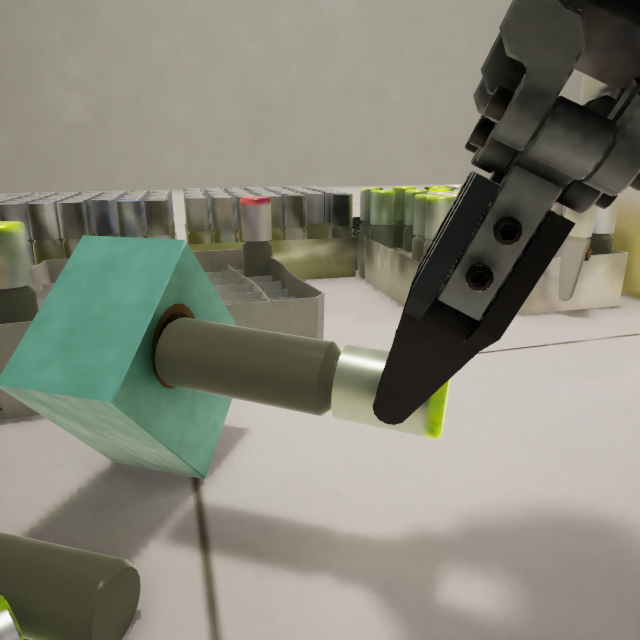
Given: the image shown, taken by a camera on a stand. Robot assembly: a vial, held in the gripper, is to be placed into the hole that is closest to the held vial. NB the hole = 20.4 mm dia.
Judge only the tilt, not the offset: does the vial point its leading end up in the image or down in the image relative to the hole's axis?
up
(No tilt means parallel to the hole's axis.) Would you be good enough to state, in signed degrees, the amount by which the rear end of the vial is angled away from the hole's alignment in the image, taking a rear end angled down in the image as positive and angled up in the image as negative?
+3°
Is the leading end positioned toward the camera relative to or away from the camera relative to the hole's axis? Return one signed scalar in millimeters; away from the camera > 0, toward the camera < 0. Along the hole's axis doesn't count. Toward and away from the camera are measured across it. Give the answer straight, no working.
-5.2
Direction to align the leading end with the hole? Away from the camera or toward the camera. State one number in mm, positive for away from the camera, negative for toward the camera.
5.2
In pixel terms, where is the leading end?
[172, 350]
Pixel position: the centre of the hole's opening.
[176, 345]
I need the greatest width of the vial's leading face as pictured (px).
67
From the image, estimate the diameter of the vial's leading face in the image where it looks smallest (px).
35
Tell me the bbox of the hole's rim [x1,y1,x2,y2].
[156, 312, 194, 380]
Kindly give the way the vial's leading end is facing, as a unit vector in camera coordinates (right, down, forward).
[-0.95, -0.14, 0.28]
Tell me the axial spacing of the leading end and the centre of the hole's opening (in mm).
2.2
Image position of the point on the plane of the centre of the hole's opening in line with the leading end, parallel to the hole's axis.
[166, 349]
